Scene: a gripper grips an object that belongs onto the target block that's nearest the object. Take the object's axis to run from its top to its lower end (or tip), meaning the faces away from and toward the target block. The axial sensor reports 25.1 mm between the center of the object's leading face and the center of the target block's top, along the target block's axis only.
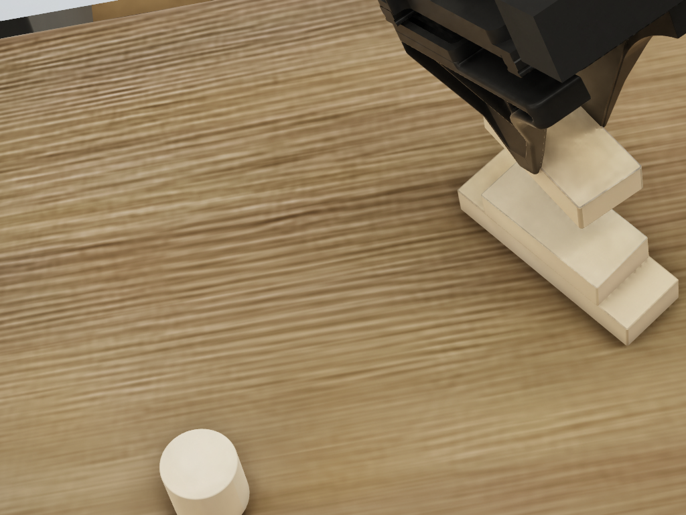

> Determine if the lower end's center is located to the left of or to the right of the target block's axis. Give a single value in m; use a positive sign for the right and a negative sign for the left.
+0.001
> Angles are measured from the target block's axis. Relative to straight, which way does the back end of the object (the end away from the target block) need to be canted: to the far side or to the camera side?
Camera side
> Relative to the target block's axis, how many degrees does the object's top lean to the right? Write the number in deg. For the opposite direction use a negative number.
0
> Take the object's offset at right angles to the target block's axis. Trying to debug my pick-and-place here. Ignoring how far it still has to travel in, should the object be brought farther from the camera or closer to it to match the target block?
Closer
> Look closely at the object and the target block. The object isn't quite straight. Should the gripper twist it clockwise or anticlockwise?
anticlockwise
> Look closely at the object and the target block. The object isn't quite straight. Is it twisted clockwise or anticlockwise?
clockwise
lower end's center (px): [562, 156]
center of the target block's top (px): [564, 216]
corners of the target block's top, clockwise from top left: [479, 194], [532, 145], [650, 237], [596, 289]
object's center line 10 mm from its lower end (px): [561, 141]
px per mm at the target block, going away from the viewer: 2.3
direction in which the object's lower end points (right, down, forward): [0.12, 0.53, 0.84]
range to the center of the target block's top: 103.2 cm
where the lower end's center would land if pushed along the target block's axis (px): [565, 190]
